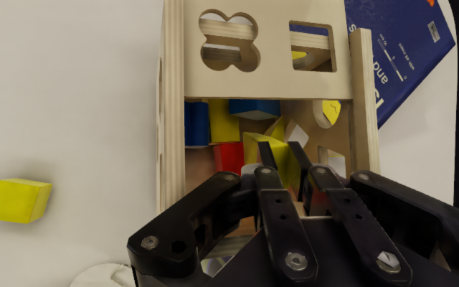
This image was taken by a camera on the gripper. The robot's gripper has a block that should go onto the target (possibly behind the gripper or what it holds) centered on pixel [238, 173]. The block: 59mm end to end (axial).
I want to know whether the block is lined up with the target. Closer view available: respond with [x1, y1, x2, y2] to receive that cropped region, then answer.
[170, 70, 340, 240]
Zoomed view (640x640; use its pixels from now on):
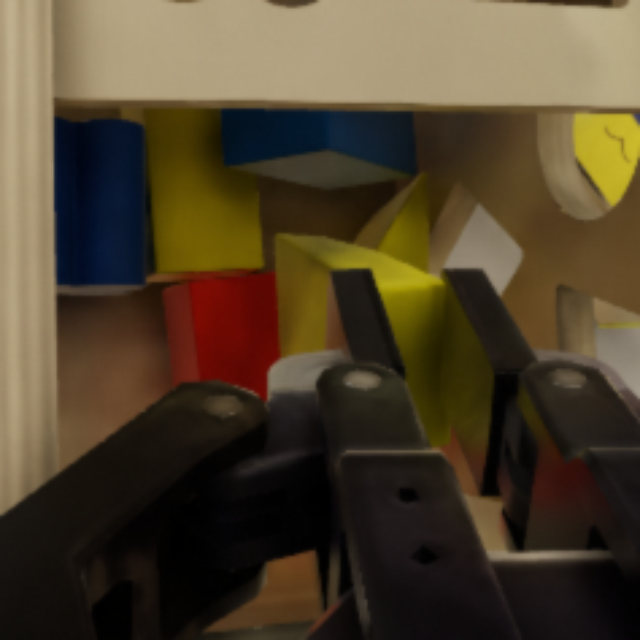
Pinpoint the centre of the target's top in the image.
[256, 391]
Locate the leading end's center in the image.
[304, 293]
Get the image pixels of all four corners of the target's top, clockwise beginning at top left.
[188, 280], [294, 269], [323, 500], [216, 519]
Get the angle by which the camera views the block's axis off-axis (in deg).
23 deg
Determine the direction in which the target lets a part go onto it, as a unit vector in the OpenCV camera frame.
[-0.30, 0.09, 0.95]
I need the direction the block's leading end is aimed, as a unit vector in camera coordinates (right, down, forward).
[-0.24, -0.20, 0.95]
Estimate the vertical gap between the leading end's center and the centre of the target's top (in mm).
27 mm
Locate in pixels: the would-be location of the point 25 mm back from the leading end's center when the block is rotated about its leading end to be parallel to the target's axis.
[350, 284]
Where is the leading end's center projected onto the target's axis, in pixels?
[296, 394]
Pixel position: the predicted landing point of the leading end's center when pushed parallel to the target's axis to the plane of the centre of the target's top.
[264, 301]
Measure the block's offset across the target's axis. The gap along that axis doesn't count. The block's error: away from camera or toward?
Away from the camera.
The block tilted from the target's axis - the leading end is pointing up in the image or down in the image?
up
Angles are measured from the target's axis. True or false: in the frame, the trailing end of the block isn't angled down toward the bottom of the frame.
False
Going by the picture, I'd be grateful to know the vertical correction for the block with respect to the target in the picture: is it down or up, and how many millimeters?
Down, 23 mm
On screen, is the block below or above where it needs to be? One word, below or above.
above
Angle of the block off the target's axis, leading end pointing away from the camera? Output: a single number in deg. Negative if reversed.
4
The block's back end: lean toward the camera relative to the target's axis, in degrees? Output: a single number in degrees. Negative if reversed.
4
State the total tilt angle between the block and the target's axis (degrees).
17 deg
